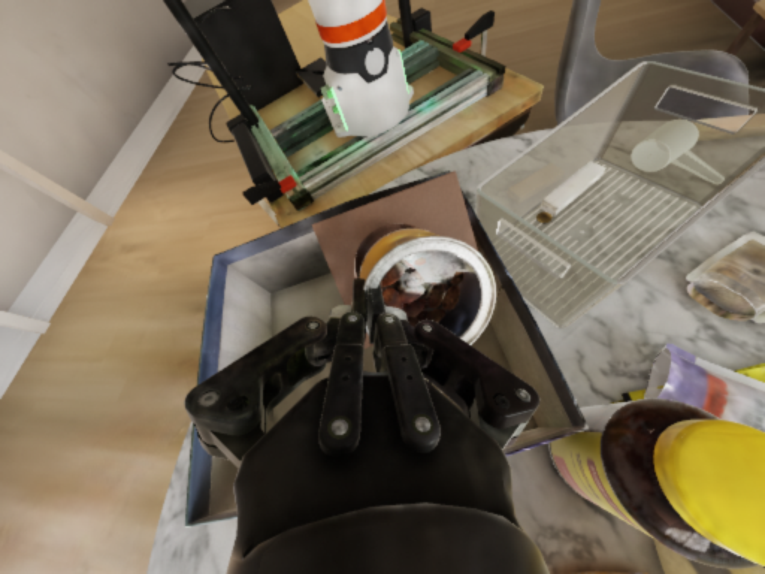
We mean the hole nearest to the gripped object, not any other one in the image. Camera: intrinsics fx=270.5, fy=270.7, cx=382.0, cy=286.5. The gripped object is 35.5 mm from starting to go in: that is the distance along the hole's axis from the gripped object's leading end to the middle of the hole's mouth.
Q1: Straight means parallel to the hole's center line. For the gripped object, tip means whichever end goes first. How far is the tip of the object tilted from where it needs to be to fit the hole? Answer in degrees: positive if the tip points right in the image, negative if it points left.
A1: -4.9°

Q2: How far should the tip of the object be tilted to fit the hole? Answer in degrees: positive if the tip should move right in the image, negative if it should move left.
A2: +4.9°

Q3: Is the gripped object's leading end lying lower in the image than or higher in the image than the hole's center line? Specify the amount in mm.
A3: lower, 3.8 mm

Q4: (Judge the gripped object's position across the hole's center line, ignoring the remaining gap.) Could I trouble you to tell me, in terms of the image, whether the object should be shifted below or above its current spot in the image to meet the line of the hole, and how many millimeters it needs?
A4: Above, 3.8 mm

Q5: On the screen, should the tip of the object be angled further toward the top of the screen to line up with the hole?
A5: No

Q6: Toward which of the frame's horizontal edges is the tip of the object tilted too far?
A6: Toward the top edge

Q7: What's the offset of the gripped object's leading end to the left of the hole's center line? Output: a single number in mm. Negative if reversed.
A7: -5.1

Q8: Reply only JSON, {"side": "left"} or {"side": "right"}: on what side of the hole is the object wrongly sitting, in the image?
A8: {"side": "right"}

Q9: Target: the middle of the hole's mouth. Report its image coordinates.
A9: [398, 268]

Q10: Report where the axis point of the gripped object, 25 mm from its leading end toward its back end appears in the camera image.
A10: [417, 288]

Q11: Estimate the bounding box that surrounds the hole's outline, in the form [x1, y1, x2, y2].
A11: [354, 223, 442, 311]

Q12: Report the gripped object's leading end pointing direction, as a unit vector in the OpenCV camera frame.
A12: [-0.14, -0.31, 0.94]

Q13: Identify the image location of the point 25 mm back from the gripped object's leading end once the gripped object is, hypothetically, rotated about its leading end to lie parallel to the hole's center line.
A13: [414, 285]

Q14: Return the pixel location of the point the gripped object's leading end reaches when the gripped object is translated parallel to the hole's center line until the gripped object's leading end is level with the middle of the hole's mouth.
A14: [403, 272]

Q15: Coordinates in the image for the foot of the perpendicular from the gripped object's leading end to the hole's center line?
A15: [403, 274]
